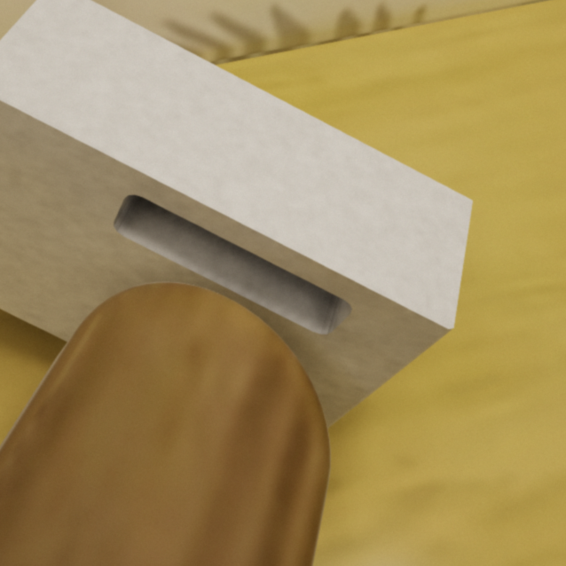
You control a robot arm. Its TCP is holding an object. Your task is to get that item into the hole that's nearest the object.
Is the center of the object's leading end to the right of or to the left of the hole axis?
right
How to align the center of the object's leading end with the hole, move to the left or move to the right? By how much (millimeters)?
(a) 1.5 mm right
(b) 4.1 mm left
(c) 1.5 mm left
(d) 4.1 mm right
b
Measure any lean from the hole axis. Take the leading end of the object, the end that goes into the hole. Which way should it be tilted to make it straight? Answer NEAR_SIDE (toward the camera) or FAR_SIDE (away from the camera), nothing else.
NEAR_SIDE
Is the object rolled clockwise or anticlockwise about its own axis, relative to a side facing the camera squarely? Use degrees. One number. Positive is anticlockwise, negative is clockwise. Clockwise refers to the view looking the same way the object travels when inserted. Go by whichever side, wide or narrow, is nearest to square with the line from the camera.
-15
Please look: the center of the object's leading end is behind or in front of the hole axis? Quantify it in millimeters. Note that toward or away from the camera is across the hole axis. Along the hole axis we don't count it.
2.4 mm behind
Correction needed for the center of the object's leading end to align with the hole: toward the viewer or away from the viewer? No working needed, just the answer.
toward
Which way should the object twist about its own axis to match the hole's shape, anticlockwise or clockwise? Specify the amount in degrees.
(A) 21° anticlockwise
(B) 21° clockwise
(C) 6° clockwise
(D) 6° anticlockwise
D
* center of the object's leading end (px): (230, 323)
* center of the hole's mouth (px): (231, 267)
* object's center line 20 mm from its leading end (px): (199, 401)
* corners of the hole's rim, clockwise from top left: (128, 190), (357, 306), (325, 338), (110, 229)
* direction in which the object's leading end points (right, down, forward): [0.22, -0.45, 0.86]
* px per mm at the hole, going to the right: 4.9
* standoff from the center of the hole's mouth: 10.4 mm
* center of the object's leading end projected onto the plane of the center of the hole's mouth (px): (247, 281)
